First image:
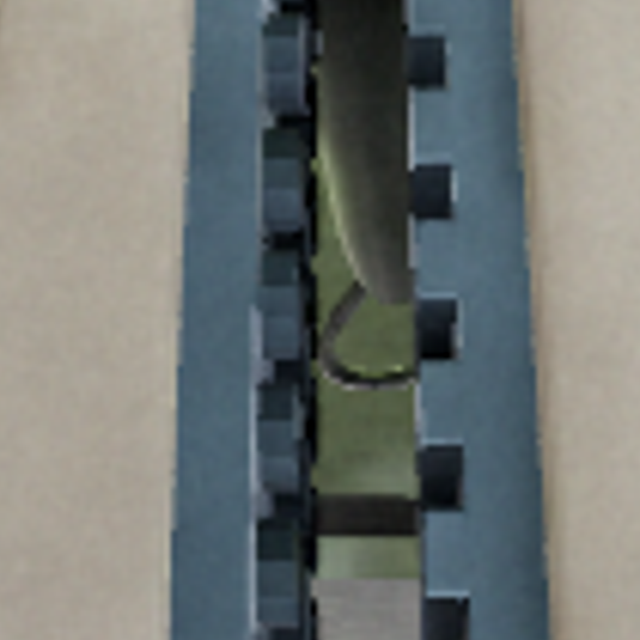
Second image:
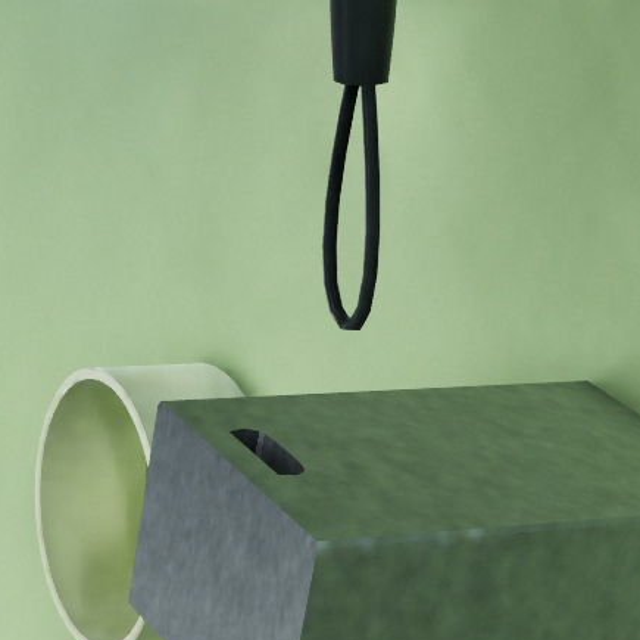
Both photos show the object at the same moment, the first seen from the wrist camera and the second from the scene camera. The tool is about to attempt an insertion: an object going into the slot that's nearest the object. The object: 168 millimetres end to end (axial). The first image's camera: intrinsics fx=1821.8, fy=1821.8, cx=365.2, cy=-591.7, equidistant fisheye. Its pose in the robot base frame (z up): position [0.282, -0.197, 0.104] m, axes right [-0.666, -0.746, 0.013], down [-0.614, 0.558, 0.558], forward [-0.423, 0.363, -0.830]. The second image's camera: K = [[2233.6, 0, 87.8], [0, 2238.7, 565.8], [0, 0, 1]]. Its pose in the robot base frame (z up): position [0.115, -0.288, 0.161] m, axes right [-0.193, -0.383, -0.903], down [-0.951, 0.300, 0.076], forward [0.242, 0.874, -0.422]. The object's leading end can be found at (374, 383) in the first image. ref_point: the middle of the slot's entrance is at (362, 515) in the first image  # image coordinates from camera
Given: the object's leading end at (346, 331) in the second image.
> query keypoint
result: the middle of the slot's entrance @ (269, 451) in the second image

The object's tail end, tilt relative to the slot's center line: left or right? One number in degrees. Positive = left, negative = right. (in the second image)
5.7

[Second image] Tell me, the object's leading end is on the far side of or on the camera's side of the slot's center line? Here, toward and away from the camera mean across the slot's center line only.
Far side

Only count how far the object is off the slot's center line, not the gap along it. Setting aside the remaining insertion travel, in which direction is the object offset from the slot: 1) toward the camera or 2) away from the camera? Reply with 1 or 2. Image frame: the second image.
2

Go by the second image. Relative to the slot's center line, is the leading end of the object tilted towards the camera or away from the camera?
Away

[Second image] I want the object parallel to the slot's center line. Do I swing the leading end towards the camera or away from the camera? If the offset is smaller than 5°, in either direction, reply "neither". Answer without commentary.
neither
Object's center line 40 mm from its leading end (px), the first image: (394, 155)
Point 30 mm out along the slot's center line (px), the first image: (379, 355)
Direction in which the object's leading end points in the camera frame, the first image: [-0.02, 0.76, 0.64]
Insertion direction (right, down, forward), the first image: [-0.04, 0.83, 0.56]
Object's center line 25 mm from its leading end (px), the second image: (366, 79)
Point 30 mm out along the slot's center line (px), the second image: (321, 159)
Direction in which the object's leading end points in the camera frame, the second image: [-0.02, 0.89, 0.46]
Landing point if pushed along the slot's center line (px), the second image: (324, 450)
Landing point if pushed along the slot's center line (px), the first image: (368, 449)
